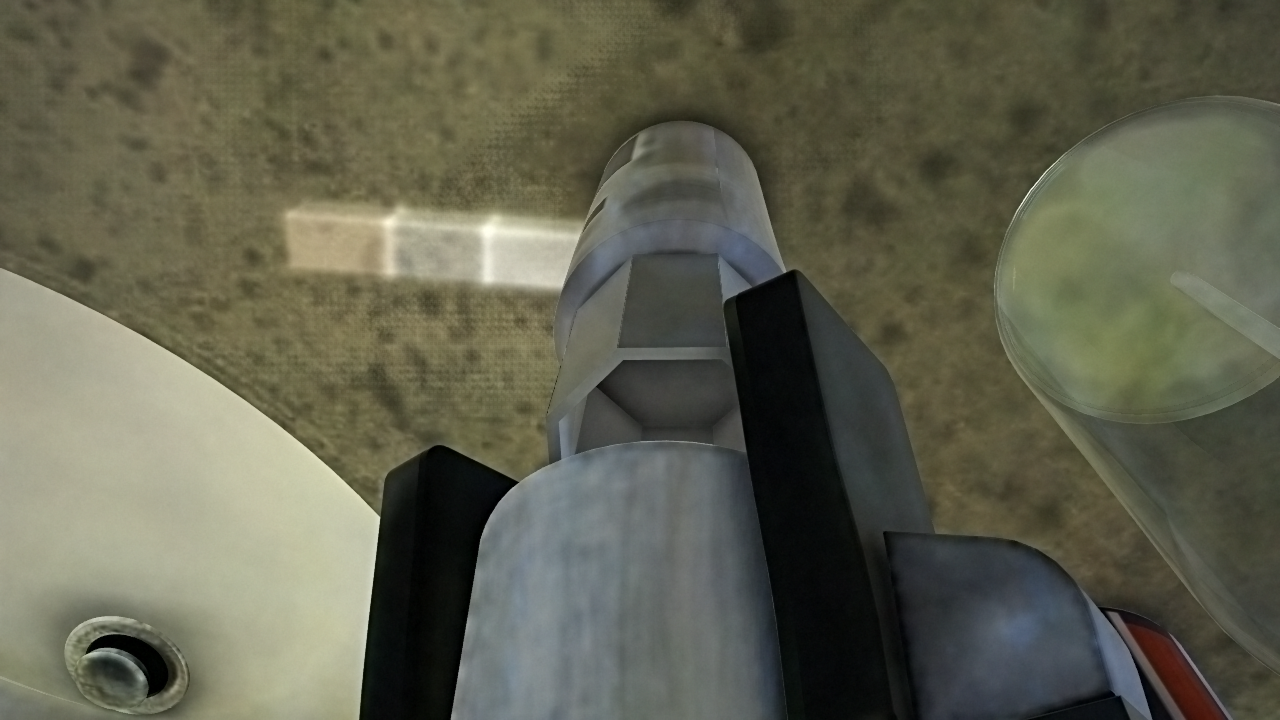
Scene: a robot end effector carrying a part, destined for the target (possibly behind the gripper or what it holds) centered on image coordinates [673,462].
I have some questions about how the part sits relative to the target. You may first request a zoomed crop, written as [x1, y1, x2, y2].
[410, 160, 970, 720]
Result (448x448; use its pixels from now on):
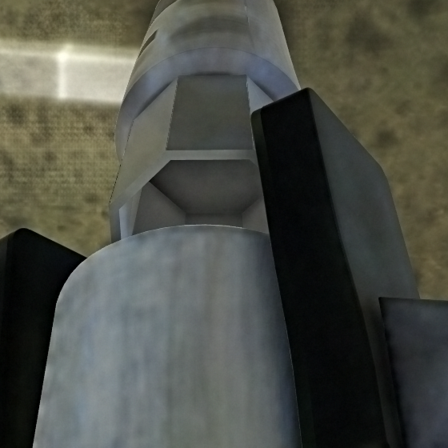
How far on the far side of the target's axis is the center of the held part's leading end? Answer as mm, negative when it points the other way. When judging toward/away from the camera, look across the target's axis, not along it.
0.2
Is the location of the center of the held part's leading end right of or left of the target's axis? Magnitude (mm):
0.5 mm left
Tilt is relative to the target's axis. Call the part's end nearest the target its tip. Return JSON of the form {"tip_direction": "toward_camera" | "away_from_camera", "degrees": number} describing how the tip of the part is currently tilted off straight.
{"tip_direction": "toward_camera", "degrees": 20.5}
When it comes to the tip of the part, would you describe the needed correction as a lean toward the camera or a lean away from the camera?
Away
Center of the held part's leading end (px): (205, 309)
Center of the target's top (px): (211, 242)
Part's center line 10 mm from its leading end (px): (202, 385)
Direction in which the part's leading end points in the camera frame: [0.05, -0.70, 0.71]
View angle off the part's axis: 55.7 degrees
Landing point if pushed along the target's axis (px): (207, 243)
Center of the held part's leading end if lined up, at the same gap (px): (209, 308)
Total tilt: 20.5 degrees
